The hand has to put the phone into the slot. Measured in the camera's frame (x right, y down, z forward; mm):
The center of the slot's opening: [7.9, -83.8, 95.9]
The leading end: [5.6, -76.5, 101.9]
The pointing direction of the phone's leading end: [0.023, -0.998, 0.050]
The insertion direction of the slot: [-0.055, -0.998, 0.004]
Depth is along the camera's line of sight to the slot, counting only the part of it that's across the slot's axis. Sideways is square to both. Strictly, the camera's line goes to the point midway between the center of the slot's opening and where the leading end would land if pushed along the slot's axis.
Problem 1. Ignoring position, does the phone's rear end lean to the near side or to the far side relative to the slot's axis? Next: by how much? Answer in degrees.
3° to the near side

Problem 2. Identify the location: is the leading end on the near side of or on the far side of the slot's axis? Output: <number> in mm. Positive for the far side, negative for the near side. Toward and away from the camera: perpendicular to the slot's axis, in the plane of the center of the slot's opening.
5.7

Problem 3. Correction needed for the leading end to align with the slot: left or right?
right

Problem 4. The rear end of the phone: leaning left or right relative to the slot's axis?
left
